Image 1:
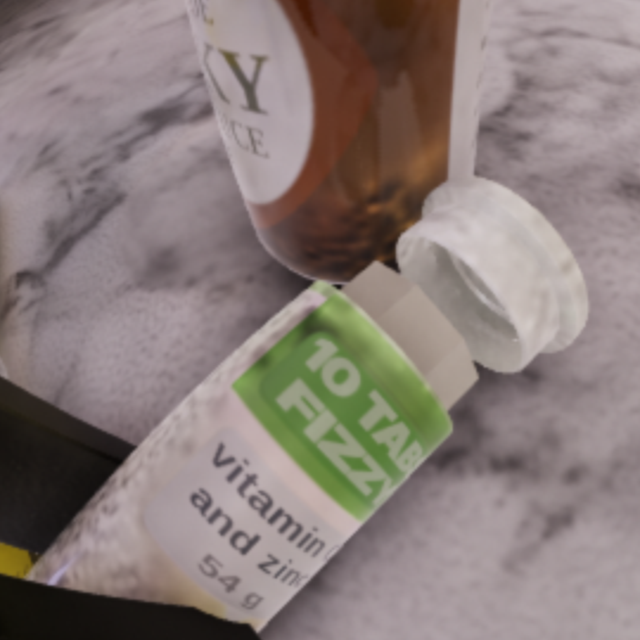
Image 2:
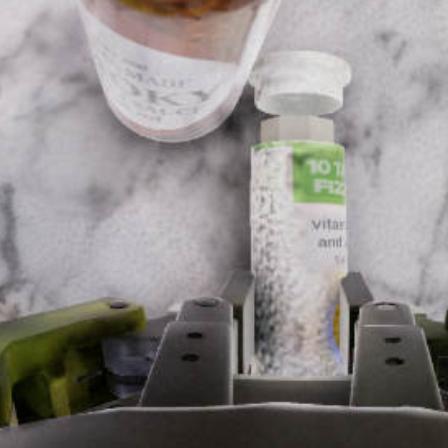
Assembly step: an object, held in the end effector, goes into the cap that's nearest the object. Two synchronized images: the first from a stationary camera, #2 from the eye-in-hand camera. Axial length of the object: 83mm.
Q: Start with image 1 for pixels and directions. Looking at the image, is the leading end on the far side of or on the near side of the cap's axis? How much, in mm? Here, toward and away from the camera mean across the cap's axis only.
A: Near side, 2 mm

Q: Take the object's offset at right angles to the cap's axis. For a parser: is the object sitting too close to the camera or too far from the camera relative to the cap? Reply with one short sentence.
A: It is too close to the camera.

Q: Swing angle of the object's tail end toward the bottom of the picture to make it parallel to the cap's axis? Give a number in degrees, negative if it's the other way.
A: 0

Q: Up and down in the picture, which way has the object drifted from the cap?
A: Up

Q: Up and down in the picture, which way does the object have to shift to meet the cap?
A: Down

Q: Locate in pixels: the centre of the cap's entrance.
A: (456, 307)

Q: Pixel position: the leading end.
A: (420, 324)

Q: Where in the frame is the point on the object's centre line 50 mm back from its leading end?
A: (178, 558)

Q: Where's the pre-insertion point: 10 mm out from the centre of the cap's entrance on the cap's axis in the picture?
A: (411, 348)

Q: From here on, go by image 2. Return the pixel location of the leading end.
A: (298, 124)

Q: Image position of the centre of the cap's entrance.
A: (299, 105)

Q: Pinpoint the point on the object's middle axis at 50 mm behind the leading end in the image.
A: (298, 284)

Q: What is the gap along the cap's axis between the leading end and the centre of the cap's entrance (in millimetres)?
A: 7 mm

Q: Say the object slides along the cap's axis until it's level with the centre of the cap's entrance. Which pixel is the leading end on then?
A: (298, 102)

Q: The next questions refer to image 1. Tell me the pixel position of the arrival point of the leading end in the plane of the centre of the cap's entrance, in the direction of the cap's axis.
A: (452, 295)

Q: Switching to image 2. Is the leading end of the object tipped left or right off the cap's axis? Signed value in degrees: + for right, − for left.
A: 0
